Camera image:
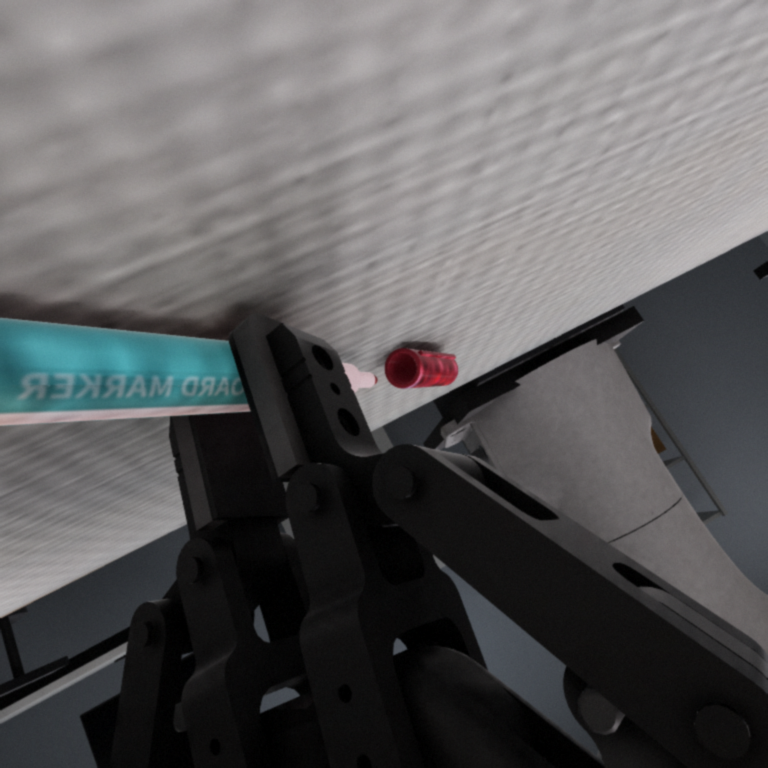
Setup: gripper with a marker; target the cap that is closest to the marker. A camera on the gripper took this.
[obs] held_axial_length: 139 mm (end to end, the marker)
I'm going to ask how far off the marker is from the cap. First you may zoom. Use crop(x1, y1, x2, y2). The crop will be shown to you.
crop(320, 310, 440, 430)
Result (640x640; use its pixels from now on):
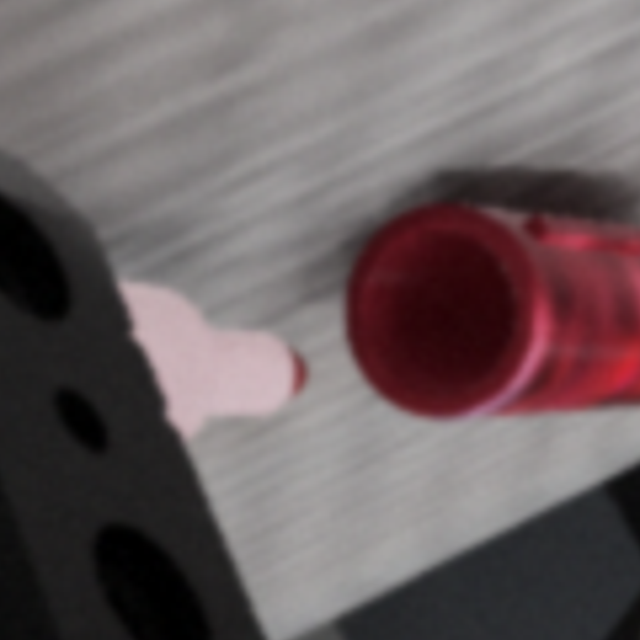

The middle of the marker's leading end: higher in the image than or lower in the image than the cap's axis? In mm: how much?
lower, 4 mm

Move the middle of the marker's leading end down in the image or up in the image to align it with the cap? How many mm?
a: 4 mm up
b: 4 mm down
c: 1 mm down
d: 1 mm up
a

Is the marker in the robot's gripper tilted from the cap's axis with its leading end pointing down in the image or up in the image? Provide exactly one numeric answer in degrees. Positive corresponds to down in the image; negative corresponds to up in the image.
+0.7
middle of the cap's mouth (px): (438, 311)
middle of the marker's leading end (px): (294, 373)
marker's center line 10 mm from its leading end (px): (219, 372)
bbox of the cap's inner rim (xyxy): [365, 230, 512, 392]
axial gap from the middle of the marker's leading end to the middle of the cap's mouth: 23 mm
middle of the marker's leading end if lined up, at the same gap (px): (291, 304)
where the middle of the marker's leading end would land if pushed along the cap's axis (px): (441, 373)
